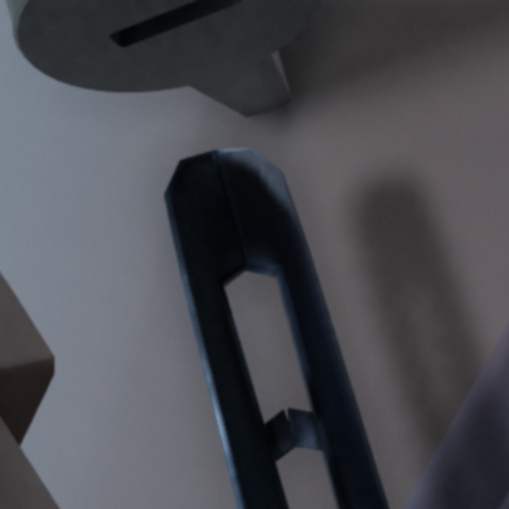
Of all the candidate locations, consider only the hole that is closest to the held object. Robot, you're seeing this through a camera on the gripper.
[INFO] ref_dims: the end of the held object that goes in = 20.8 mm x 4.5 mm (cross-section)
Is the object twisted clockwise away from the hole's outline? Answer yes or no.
Yes

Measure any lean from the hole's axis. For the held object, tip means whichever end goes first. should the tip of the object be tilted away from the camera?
no

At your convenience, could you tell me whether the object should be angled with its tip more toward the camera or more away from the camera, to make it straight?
Toward

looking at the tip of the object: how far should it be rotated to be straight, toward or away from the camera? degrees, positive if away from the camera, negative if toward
-1.8°

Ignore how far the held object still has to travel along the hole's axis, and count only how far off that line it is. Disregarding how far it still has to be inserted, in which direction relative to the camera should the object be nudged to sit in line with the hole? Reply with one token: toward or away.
toward

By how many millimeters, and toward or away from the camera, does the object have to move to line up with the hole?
15 mm toward the camera.
